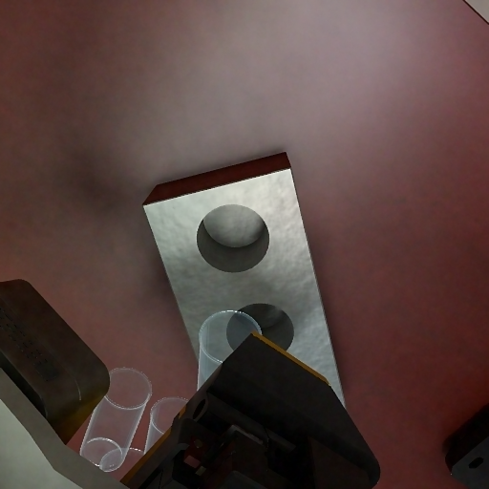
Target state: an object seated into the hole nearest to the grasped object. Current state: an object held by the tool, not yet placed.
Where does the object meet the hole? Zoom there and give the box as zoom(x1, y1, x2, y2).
zoom(110, 220, 350, 460)
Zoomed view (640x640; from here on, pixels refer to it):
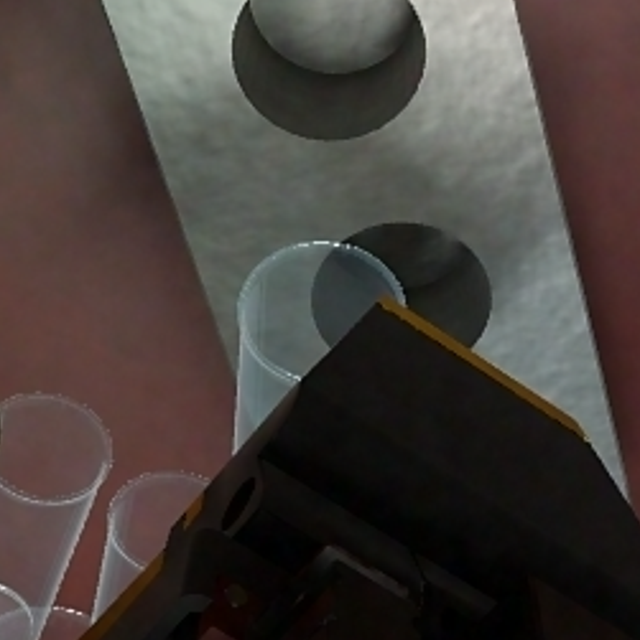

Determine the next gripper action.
Shift the object 15.0 mm right and 1.0 mm toward the camera. Then push it straight in.
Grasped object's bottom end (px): (322,313)
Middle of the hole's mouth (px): (401,301)
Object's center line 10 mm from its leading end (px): (320,343)
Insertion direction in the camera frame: [0.01, -0.37, 0.93]
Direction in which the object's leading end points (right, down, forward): [0.01, -0.37, 0.93]
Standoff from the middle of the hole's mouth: 2.9 mm
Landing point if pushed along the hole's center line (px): (322,305)
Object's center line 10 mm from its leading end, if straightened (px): (319,343)
